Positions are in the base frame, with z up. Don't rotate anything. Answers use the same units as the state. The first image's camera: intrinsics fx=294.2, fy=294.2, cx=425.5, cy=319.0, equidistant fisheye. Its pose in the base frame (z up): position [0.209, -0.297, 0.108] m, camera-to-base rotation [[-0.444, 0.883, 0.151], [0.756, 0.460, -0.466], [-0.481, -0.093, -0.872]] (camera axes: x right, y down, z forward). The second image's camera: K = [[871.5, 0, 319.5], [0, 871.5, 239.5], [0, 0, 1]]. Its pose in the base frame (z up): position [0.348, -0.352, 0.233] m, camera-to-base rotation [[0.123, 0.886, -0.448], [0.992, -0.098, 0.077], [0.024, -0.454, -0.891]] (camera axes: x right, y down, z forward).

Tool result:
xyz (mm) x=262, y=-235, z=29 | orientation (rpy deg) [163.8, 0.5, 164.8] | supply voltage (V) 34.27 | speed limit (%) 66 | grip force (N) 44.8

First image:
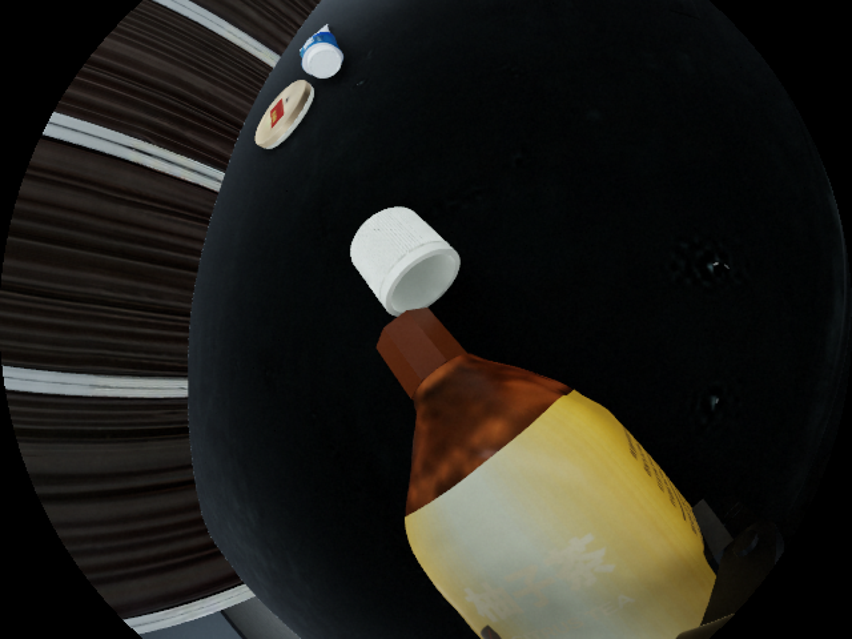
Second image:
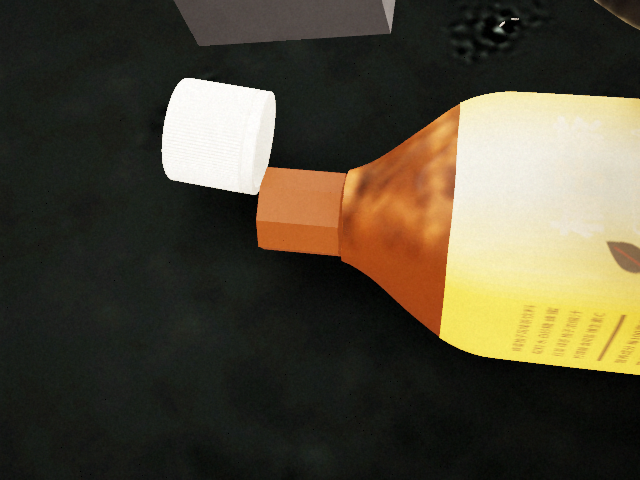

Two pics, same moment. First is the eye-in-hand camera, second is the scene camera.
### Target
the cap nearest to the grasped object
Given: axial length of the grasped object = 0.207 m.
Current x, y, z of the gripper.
x=262, y=-235, z=29

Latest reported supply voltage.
34.27 V
